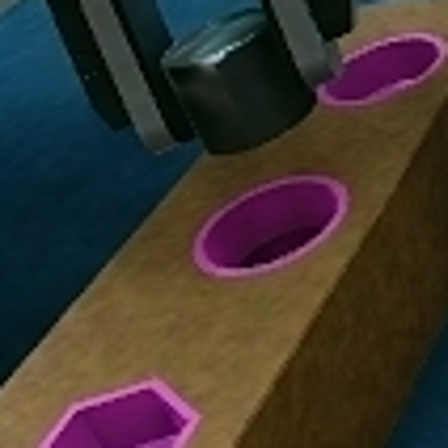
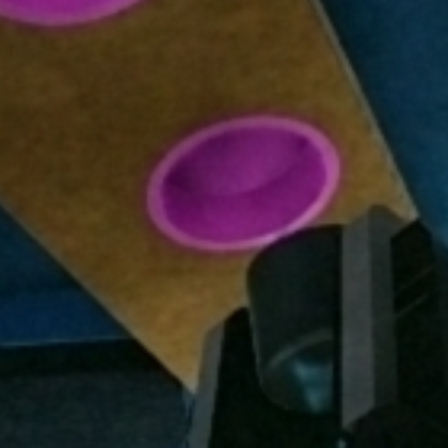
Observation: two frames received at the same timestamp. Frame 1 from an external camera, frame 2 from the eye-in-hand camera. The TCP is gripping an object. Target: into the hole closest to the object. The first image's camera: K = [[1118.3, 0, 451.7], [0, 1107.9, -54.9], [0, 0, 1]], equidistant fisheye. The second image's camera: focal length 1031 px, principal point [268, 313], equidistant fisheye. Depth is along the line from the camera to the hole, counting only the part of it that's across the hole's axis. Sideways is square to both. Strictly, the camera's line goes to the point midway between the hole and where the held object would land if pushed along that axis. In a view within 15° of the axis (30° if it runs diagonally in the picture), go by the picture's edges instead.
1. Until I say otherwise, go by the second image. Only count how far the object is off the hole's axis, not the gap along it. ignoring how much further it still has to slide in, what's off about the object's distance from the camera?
it's too close
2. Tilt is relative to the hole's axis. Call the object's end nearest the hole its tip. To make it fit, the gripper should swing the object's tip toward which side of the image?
Left
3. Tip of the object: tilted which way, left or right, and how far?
5° to the right
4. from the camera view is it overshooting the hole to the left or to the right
to the right
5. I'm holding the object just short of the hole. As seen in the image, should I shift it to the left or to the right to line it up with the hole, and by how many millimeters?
To the left, 8 mm
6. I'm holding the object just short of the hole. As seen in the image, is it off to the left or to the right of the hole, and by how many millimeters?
To the right, 8 mm
